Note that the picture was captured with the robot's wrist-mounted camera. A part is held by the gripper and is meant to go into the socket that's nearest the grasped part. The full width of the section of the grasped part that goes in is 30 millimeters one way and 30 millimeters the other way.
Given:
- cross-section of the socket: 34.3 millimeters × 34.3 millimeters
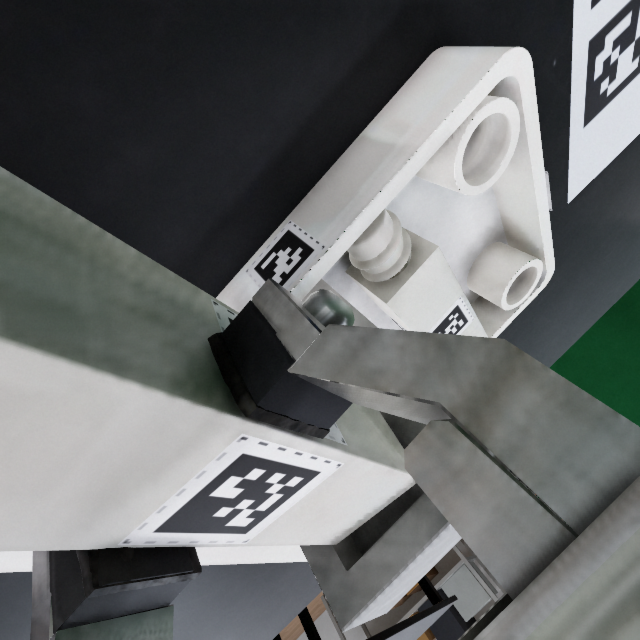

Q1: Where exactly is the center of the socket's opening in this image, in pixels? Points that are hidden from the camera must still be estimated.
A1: x=353, y=471

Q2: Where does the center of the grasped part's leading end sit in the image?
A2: x=351, y=461

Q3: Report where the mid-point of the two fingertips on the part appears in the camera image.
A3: x=188, y=416

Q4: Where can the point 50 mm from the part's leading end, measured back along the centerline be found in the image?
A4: x=218, y=421

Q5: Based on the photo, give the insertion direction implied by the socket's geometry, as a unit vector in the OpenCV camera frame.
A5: [0.55, 0.42, 0.73]

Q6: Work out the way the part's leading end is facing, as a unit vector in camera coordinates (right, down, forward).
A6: [0.57, 0.43, 0.70]

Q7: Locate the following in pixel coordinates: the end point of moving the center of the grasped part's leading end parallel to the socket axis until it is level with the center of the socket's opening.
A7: x=356, y=462

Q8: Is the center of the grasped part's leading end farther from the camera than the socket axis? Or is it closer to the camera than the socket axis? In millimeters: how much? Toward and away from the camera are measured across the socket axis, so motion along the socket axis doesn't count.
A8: Closer, 0.5 mm

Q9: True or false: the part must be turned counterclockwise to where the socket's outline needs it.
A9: True

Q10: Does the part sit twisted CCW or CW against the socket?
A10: It sits twisted 7.7° CW.

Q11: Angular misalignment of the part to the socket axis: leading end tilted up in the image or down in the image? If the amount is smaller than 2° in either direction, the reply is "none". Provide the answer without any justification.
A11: none

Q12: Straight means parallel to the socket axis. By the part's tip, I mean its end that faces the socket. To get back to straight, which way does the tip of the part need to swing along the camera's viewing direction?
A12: Away from the camera

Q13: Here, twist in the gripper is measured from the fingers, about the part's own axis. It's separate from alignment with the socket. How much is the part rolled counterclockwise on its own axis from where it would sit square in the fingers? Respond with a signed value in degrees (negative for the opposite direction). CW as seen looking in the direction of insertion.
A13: -8.1
